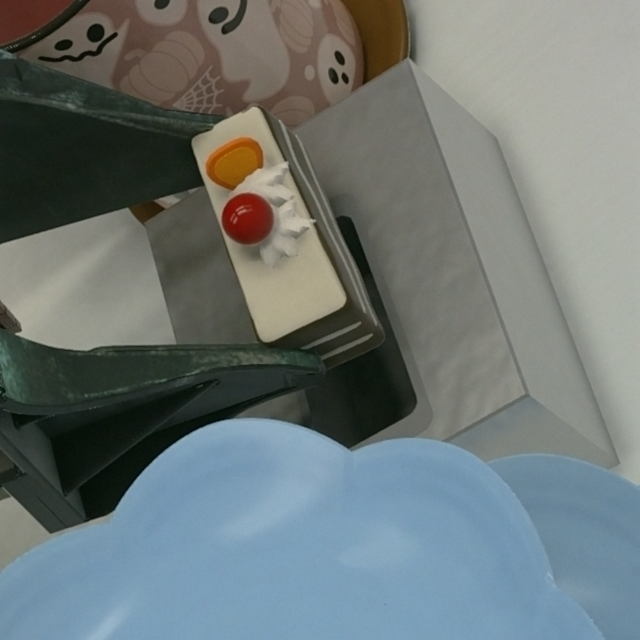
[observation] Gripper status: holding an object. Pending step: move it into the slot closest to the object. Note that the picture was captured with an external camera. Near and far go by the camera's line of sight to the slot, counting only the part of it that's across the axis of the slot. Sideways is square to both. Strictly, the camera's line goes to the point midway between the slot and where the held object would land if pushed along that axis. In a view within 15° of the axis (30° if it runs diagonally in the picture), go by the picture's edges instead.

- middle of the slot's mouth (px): (339, 333)
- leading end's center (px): (306, 262)
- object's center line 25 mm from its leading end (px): (275, 232)
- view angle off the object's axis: 27°
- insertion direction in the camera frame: [0.53, 0.37, 0.76]
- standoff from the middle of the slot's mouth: 9.2 mm
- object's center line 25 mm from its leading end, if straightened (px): (256, 225)
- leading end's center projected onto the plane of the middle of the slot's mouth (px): (323, 275)
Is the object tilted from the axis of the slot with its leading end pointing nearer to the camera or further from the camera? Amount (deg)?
14° further
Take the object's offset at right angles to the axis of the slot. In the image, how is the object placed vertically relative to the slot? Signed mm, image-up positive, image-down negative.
+10.4 mm
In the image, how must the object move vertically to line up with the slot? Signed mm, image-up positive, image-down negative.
-10.4 mm
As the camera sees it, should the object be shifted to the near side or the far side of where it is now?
the near side
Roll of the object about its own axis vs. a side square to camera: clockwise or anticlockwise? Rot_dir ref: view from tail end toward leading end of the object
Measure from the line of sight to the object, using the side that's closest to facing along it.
clockwise
